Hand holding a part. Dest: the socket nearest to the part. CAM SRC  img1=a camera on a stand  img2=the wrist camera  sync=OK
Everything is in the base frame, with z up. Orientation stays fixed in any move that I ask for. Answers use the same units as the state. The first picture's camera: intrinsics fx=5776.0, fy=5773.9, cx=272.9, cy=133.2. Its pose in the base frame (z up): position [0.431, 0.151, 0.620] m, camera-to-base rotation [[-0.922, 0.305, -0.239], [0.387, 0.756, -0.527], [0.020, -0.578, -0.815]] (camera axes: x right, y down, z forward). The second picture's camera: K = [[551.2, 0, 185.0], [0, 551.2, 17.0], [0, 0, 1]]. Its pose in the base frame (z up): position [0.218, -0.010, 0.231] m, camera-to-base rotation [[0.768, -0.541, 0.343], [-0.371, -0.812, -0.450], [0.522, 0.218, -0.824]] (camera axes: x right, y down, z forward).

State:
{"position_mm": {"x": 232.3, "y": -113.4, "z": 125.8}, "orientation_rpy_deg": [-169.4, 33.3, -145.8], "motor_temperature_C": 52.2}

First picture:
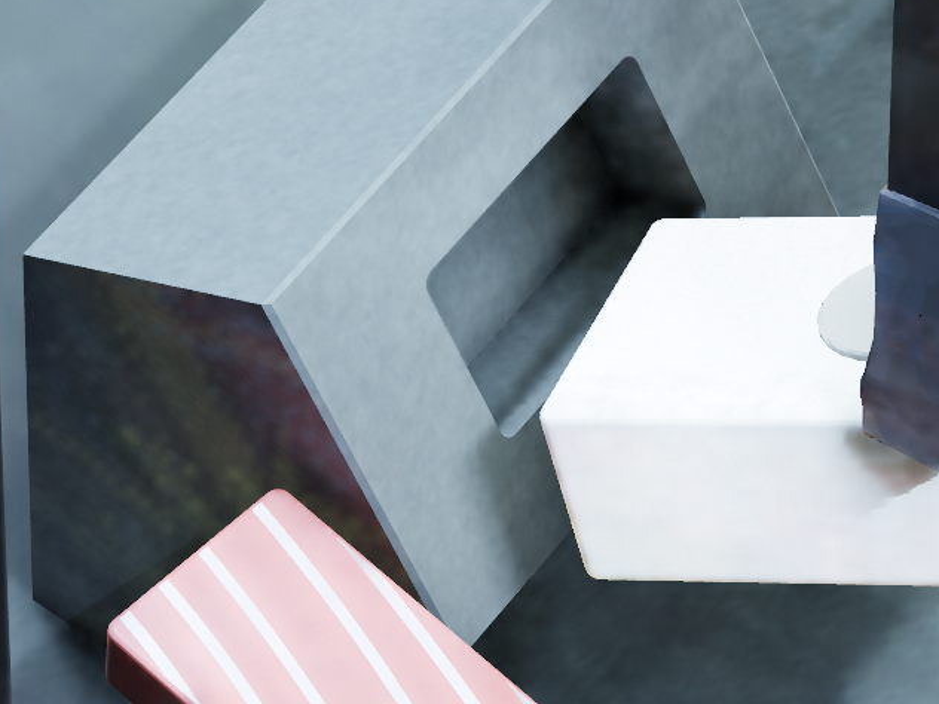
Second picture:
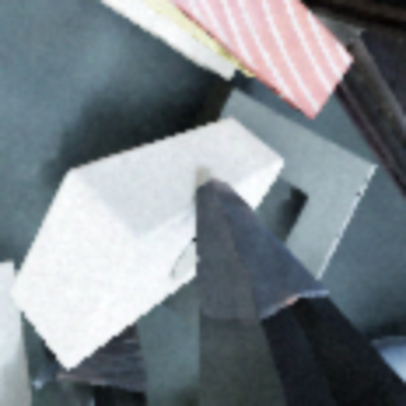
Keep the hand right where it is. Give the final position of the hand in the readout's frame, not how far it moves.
{"x": 232.3, "y": -113.4, "z": 125.8}
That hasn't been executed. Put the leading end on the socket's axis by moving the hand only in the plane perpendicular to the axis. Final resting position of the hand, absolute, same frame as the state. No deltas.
{"x": 225.8, "y": -123.3, "z": 134.5}
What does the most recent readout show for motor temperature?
52.2 C
